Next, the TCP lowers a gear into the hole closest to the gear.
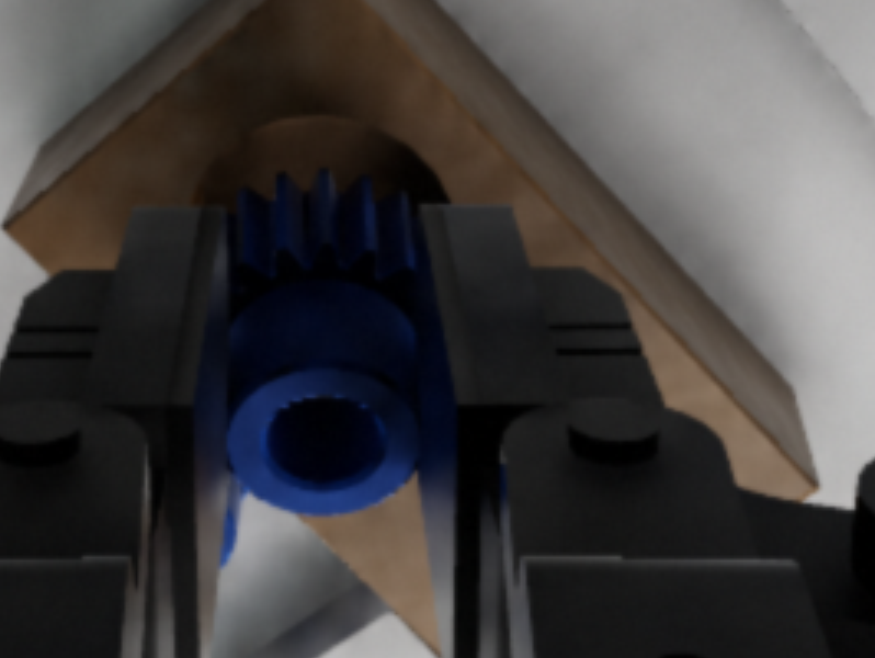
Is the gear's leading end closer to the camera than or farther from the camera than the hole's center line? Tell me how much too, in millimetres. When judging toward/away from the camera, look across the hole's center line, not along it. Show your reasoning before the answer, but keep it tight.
Leading end at (318, 279), hole at (320, 243)
Gap along the axis ≈ 5.8 mm
Pushed straight in, it lands at (323, 249)
Its miss has a component of 5.2 px farther from the camera
Scale that way ≈ 10.65 px/mm
Offset = 5.2 / 10.65 = 0.5 mm
Answer: 0.5 mm farther
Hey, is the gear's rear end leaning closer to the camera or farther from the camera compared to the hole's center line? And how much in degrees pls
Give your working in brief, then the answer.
Leading end at (318, 279)
20 mm back along its center line: (323, 439)
If it were straight, that would be at (299, 398)
The difference has a component of 39.5 px farther from the camera
At about 11.73 px/mm, that's 39.5 / 11.73 = 3.4 mm
Its rear end leans asin(3.4 / 20) = 10° that way, so its leading end points closer to the camera
Answer: 10° farther
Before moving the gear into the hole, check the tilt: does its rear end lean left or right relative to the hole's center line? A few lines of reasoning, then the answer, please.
Leading end at (318, 279)
20 mm back along its center line: (323, 439)
If it were straight, that would be at (299, 398)
The difference has a component of 29.8 px right
At about 13.49 px/mm, that's 29.8 / 13.49 = 2.2 mm
Its rear end leans asin(2.2 / 20) = 6° that way, so its leading end points left
Answer: Right
